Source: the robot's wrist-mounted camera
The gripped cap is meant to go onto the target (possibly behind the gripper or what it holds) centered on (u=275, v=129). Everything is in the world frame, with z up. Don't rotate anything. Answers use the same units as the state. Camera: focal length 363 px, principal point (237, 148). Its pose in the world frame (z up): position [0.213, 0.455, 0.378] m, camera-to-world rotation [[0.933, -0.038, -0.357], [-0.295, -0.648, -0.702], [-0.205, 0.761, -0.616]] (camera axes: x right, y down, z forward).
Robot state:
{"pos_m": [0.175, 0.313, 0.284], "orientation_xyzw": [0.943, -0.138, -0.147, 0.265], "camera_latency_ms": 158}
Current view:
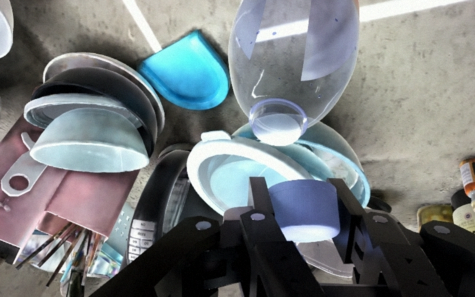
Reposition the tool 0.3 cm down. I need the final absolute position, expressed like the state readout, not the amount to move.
[0.175, 0.313, 0.281]
